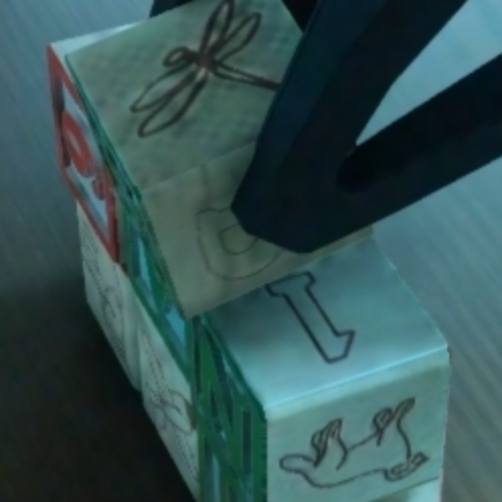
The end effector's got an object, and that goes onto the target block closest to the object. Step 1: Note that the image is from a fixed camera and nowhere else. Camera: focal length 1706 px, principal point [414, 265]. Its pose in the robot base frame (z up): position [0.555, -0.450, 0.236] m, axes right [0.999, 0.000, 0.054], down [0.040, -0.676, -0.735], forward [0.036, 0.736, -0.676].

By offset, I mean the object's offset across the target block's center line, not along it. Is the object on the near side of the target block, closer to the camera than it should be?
No
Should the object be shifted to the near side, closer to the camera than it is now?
Yes
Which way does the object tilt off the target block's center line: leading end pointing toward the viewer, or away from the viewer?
away
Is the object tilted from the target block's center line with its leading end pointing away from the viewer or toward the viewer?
away
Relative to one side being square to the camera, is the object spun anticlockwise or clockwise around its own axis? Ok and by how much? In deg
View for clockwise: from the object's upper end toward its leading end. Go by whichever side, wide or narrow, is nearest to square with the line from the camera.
anticlockwise, 10.0°
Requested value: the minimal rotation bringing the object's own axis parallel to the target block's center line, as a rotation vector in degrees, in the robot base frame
[-10, 9, 0]
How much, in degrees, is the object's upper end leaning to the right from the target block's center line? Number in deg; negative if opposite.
-9.6
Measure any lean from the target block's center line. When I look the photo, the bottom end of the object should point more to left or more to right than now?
left
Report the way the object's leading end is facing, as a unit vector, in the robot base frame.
[0.16, 0.18, -0.97]
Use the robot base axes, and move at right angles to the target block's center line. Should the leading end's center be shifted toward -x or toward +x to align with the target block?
+x
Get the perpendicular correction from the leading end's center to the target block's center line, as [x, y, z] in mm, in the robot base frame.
[11.5, -10.0, 0.0]
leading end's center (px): [242, 213]
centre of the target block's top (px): [316, 312]
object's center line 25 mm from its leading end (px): [207, 98]
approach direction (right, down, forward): [-0.05, 0.74, 0.68]
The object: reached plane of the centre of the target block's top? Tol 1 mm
no
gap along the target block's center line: 9.8 mm
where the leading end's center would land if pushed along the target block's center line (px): [243, 263]
